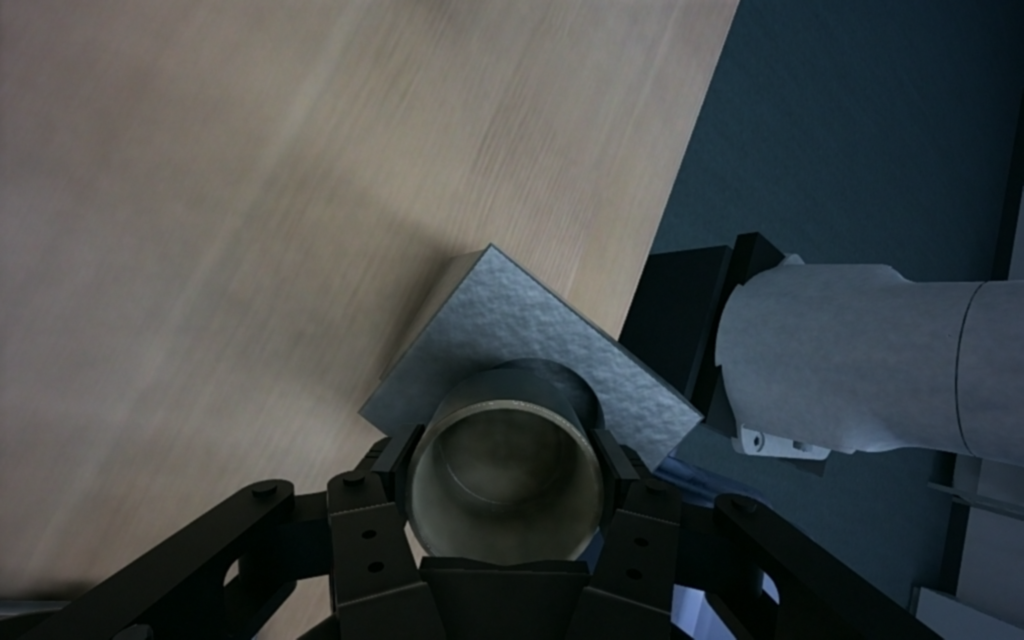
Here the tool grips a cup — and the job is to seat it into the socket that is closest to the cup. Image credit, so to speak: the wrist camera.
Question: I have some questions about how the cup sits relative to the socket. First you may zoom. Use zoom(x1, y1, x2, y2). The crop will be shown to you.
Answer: zoom(370, 290, 690, 610)
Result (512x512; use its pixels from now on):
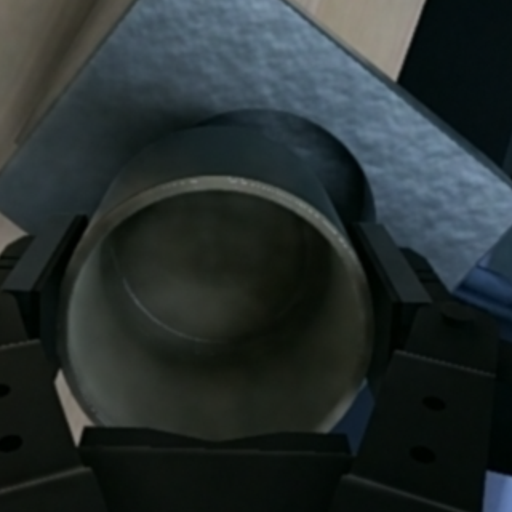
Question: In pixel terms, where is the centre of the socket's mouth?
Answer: [257, 223]
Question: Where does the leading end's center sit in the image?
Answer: [216, 242]
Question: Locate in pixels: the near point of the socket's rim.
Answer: [271, 109]
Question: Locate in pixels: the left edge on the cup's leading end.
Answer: [96, 229]
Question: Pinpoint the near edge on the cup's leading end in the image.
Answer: [230, 125]
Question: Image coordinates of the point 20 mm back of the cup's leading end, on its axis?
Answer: [215, 282]
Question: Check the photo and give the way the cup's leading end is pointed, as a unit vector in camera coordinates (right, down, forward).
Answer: [-0.01, -0.14, 0.99]
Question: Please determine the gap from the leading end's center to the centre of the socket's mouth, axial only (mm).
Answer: 13
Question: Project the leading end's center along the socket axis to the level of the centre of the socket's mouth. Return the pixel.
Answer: [220, 220]
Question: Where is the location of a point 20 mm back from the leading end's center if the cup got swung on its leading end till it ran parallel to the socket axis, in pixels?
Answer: [209, 282]
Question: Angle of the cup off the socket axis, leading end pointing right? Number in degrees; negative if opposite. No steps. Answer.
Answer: -3.9
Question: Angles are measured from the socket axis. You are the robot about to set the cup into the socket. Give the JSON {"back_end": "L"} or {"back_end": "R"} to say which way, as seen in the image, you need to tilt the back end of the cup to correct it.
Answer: {"back_end": "L"}
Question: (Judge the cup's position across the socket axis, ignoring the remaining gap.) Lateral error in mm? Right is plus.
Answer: -9 mm
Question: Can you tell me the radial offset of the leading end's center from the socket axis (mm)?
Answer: 9
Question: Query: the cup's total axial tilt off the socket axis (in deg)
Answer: 3.9
